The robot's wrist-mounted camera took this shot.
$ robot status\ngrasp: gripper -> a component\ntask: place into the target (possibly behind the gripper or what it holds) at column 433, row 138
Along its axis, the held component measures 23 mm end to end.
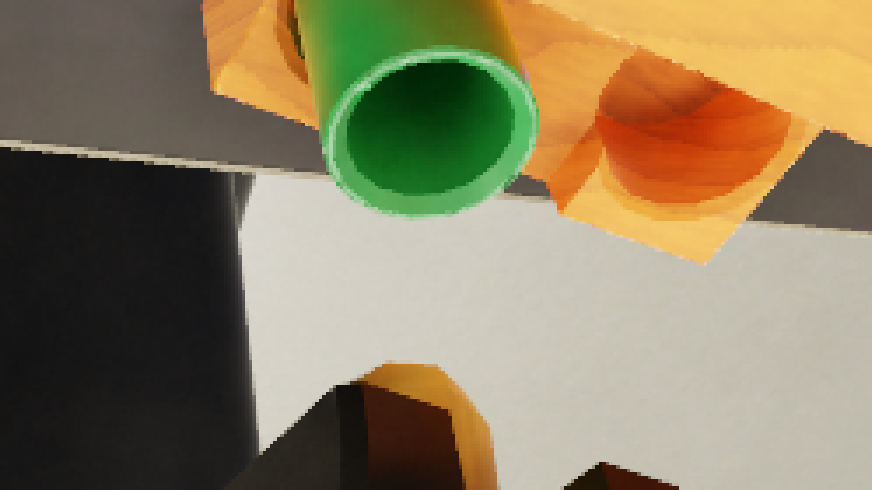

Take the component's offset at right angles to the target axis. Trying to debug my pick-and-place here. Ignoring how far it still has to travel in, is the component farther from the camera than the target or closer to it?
Farther
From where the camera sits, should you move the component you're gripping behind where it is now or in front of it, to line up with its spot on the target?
In front
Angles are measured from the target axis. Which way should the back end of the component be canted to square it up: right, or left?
It should be canted right.
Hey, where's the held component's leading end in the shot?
(401, 399)
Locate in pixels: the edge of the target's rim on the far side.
(449, 206)
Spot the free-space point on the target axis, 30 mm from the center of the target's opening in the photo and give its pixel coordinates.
(511, 413)
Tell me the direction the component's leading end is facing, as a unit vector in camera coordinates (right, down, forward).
[-0.09, -0.66, 0.74]
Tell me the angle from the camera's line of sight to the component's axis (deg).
50.1
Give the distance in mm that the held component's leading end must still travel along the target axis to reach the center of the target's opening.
25 mm
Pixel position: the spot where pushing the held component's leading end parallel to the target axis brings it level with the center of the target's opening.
(351, 170)
